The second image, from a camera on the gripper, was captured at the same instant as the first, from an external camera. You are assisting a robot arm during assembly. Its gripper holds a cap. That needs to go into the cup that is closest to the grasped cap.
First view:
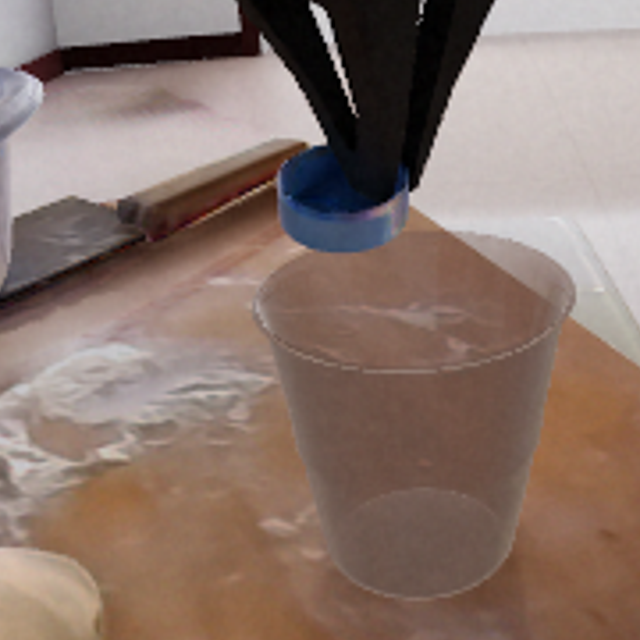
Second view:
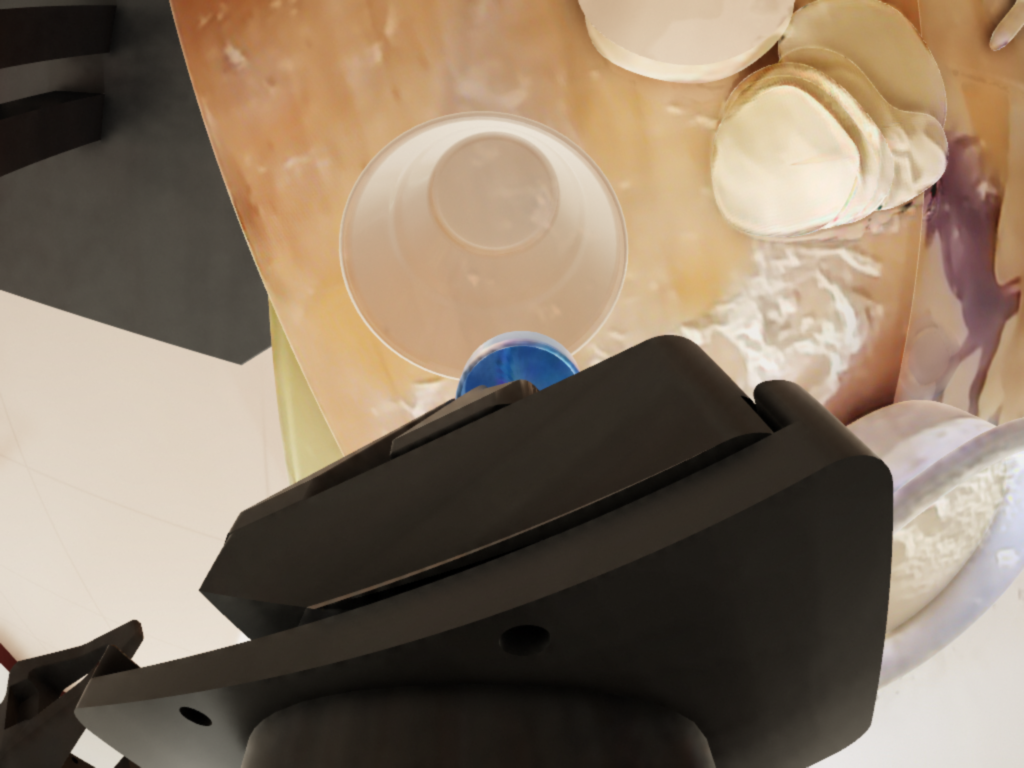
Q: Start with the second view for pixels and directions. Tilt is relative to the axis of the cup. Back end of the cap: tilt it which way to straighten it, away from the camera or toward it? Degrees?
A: Away from the camera, 16°
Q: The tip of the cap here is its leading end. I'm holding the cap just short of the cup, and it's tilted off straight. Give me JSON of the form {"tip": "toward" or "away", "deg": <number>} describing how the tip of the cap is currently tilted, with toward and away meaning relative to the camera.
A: {"tip": "away", "deg": 16}
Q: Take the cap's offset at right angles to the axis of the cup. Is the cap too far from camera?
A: Yes
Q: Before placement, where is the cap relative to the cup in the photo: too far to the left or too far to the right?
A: It's too far to the right.
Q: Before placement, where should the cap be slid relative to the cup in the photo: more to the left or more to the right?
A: It should be slid more to the left.
